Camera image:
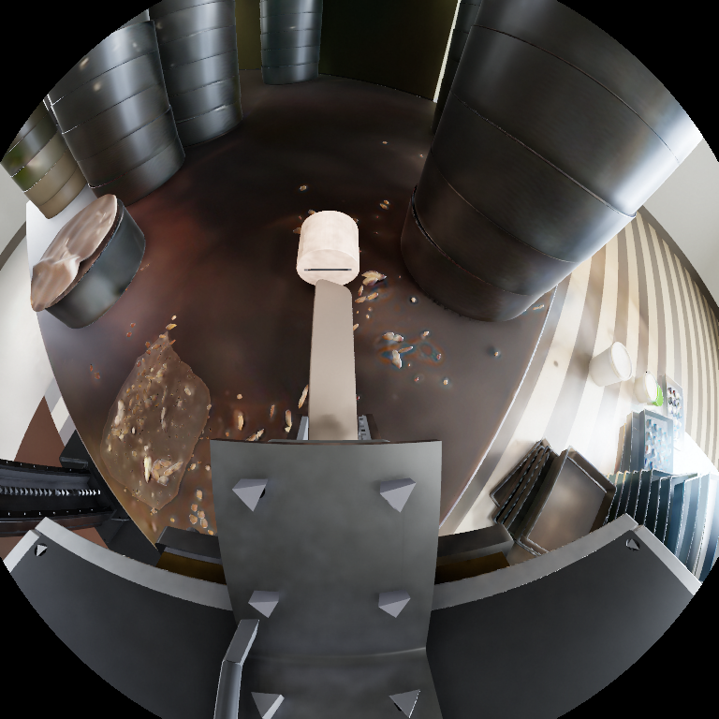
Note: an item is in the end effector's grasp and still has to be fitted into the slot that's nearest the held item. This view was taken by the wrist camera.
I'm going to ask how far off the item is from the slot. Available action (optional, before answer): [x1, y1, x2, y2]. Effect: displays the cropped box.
[230, 230, 420, 420]
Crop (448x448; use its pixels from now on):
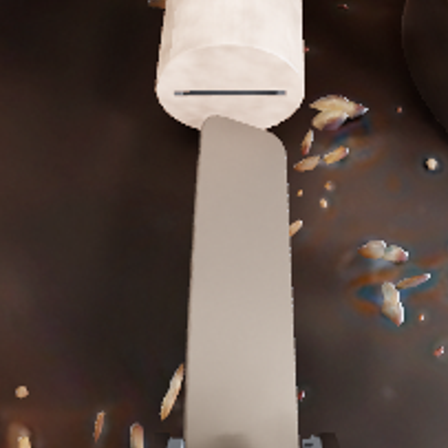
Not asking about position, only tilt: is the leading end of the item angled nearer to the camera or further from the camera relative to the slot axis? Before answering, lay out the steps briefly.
If it were straight, the item would be seen about 55° from end-on
It's seen about 48° from end-on
Its tail end leans 55 - 48 = 7° nearer to the camera, so its leading end points further from the camera
Answer: further
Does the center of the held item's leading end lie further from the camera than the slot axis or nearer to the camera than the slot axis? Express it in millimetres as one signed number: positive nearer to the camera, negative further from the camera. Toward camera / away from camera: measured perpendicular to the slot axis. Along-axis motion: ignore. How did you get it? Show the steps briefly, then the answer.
Leading end at (244, 124), slot at (229, 93)
Gap along the axis ≈ 10.0 mm
Pushed straight in, it lands at (245, 98)
Its miss has a component of 5.0 px further from the camera
Scale that way ≈ 1.94 px/mm
Offset = 5.0 / 1.94 = 2.6 mm
Answer: -2.6
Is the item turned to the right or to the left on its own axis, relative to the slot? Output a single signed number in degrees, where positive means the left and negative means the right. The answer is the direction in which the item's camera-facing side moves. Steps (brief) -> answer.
Across its leading end, its midline runs from (211, 112) to (276, 134)
Matched to the slot, that would run from (208, 124) to (281, 124)
So it's rolled about 27° to the right
Answer: -27
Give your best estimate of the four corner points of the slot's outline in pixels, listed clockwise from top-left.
(182, 91), (277, 91), (277, 95), (183, 95)
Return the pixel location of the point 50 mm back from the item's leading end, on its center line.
(242, 265)
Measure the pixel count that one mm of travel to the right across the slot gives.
3.2
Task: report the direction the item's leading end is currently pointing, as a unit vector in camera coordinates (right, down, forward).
[-0.04, -0.89, 0.45]
